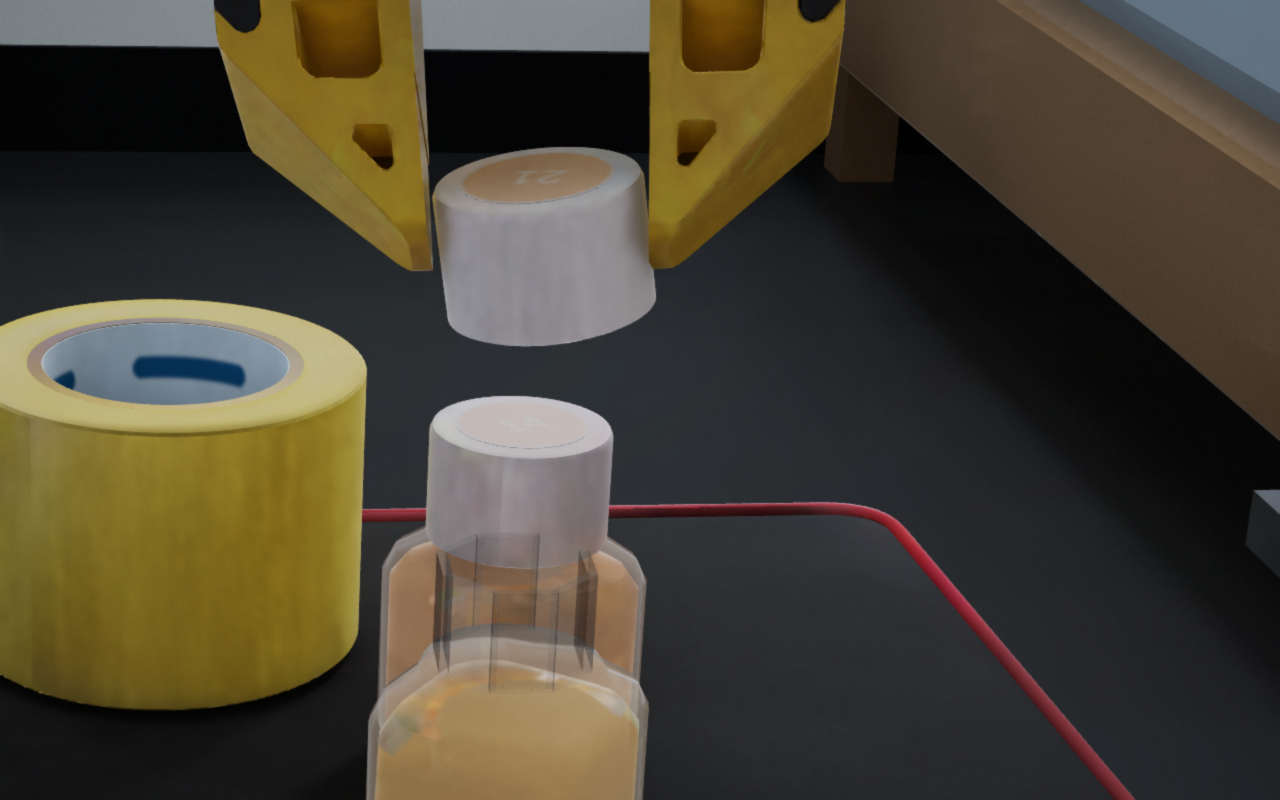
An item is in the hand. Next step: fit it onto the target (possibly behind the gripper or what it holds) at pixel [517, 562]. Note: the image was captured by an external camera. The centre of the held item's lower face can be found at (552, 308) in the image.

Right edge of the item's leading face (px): (656, 299)
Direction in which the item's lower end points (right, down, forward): [0.09, 0.92, 0.38]
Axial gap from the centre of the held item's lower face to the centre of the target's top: 36.4 mm
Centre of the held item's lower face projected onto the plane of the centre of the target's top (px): (538, 556)
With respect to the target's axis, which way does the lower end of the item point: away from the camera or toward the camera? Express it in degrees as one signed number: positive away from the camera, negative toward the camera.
2.9
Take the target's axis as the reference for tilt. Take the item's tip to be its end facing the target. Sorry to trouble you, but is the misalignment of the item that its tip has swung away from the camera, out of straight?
Yes
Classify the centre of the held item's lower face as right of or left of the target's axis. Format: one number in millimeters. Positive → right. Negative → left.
2.9
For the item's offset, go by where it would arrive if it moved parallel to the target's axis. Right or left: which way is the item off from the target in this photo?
It's off to the right.
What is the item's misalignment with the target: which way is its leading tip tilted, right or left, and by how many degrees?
Right, 9.0 degrees
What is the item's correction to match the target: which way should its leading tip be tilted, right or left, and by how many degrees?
Left, 9.0 degrees
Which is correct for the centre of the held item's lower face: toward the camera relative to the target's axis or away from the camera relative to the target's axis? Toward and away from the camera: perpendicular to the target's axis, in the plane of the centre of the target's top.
Away
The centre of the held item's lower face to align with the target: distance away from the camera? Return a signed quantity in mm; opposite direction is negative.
-2.5
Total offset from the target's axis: 3.9 mm
